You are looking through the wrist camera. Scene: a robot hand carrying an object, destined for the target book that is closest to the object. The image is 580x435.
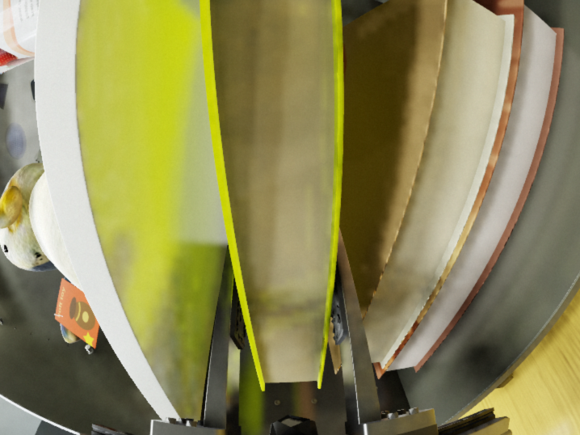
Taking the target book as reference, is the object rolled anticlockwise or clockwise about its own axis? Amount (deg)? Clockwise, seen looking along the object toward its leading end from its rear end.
anticlockwise, 1°
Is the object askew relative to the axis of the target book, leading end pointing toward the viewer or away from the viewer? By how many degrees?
toward, 5°
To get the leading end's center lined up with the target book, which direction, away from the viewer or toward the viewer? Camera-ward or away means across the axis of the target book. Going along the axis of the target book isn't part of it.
away
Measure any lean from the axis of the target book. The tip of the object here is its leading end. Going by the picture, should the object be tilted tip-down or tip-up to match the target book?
tip-down
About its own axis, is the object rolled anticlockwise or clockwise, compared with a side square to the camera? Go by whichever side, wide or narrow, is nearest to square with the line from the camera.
clockwise
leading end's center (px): [312, 171]
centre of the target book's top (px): [344, 176]
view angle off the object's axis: 84°
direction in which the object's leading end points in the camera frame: [1.00, -0.05, -0.01]
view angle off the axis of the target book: 72°
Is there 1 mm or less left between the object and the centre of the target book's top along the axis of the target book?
no
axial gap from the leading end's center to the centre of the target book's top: 26 mm
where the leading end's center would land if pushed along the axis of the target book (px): [349, 175]
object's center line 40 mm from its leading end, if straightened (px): [251, 167]
